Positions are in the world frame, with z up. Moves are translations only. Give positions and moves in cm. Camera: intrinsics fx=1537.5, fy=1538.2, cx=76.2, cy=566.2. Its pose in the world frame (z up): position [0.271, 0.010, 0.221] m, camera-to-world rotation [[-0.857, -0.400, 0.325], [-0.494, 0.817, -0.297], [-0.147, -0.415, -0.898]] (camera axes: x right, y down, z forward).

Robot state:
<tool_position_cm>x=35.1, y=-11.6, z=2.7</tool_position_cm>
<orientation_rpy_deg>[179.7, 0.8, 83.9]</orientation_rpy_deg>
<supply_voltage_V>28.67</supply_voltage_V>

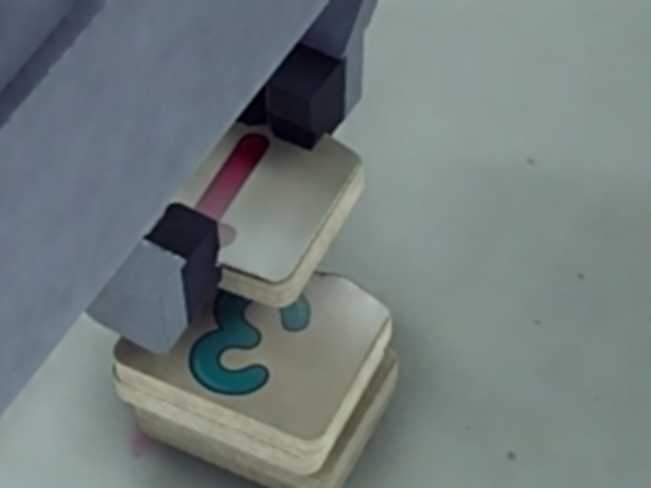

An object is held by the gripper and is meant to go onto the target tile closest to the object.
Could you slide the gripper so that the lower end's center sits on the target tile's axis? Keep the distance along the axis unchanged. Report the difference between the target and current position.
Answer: x=-1.2, y=1.6, z=0.0
